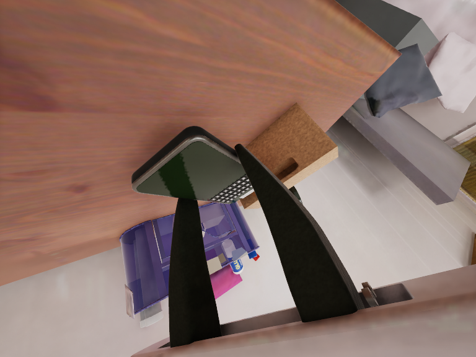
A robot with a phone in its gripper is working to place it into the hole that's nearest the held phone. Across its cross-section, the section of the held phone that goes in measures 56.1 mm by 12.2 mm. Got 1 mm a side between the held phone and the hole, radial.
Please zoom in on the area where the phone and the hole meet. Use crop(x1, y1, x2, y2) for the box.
crop(80, 40, 340, 300)
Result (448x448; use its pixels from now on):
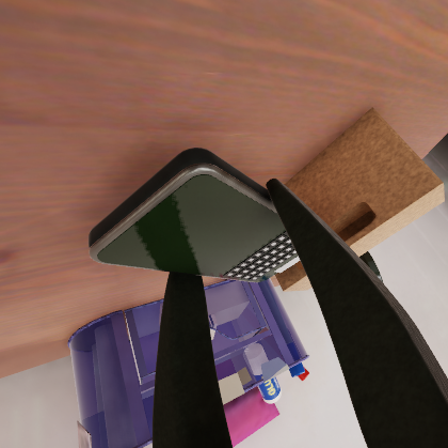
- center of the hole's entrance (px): [330, 237]
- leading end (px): [292, 256]
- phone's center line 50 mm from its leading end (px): [238, 239]
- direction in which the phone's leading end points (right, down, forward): [0.58, 0.21, 0.78]
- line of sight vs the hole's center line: 22°
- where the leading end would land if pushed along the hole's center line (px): [298, 257]
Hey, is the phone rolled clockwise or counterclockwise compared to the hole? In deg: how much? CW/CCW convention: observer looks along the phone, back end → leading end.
clockwise, 3°
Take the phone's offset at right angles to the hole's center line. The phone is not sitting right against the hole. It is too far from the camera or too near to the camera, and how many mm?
Too far from the camera, by 18.4 mm.
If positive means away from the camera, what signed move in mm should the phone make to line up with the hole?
-18.4 mm
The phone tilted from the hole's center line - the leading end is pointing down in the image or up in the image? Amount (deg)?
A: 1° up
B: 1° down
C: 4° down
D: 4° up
C
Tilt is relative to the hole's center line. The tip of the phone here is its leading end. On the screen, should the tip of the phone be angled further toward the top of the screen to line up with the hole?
Yes
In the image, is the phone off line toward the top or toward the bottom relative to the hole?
Toward the bottom
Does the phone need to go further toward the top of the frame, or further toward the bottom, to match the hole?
Further toward the top
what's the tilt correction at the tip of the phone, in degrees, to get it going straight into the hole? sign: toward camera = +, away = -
-5°
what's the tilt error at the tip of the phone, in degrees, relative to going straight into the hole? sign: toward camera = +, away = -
+5°
